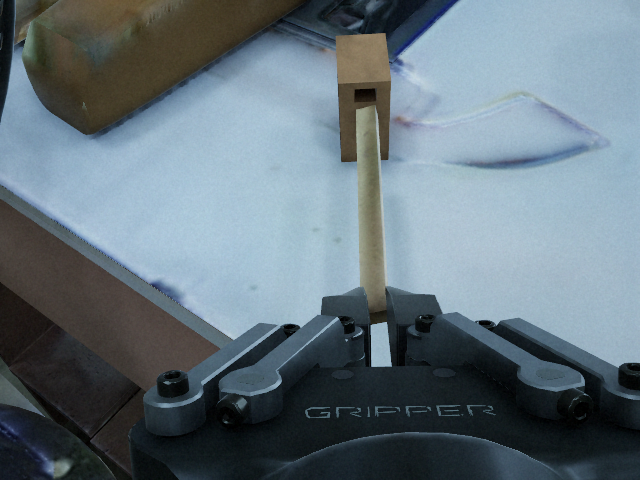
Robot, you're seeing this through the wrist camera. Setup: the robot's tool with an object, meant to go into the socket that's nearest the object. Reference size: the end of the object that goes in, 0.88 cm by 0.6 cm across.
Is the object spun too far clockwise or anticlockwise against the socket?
anticlockwise
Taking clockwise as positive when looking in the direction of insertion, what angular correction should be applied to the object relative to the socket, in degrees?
15°
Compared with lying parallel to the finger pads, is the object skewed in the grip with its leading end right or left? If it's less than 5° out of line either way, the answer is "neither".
neither
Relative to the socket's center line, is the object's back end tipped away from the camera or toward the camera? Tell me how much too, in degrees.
Toward, 5°
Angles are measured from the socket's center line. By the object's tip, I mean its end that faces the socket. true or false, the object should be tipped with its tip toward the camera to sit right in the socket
true
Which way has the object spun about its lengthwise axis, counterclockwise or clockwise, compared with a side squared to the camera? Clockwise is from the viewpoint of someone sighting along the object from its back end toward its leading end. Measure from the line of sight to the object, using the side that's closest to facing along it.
Counterclockwise
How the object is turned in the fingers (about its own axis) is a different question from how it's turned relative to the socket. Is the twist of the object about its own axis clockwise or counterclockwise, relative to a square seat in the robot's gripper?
Counterclockwise
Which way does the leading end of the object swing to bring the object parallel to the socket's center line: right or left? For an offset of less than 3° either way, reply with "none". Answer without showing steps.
none
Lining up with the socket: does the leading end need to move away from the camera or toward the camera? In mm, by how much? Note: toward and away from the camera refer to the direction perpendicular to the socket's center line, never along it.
Away, 2 mm
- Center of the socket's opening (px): [365, 95]
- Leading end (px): [366, 112]
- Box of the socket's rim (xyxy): [354, 88, 377, 102]
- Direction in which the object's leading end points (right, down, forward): [0.02, -0.72, 0.69]
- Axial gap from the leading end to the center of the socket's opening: 14 mm
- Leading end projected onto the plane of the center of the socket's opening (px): [365, 91]
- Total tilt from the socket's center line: 5°
